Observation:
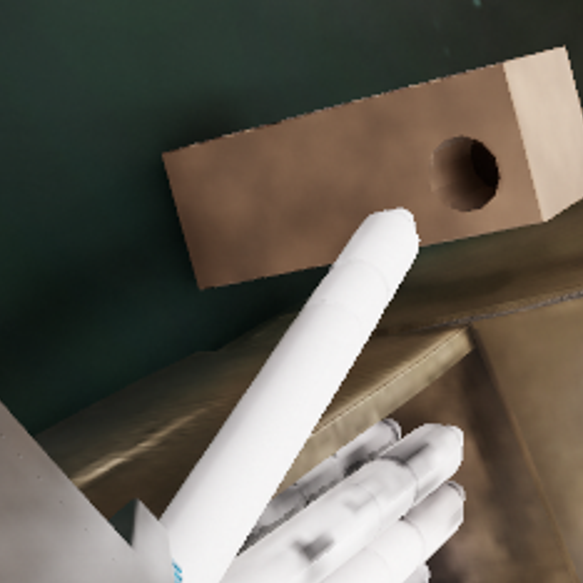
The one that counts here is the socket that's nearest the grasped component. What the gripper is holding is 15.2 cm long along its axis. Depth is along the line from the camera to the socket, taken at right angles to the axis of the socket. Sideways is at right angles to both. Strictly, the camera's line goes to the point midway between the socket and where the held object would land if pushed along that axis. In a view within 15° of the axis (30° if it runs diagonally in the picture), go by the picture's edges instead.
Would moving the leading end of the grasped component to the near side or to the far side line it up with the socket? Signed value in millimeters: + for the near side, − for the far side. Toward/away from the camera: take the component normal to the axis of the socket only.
5.0

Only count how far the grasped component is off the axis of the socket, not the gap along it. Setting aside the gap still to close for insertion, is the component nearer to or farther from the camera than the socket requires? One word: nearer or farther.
farther

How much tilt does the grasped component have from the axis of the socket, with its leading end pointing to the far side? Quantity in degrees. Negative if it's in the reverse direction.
1

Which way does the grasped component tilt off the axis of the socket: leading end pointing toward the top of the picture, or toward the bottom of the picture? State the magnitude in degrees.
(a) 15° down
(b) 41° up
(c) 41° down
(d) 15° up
d

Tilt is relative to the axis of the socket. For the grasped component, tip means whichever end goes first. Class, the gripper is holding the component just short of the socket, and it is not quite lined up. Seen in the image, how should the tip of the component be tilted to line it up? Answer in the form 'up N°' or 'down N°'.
down 15°

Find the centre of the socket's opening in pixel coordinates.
[463, 174]

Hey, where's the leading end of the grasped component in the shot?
[400, 220]

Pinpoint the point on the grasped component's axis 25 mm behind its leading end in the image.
[362, 281]

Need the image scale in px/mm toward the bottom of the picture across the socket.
4.9

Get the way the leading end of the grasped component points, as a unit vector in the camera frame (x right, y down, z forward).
[0.32, -0.43, 0.85]

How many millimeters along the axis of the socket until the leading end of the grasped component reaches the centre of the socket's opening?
24.4 mm

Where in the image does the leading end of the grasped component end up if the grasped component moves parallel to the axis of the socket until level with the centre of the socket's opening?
[449, 197]
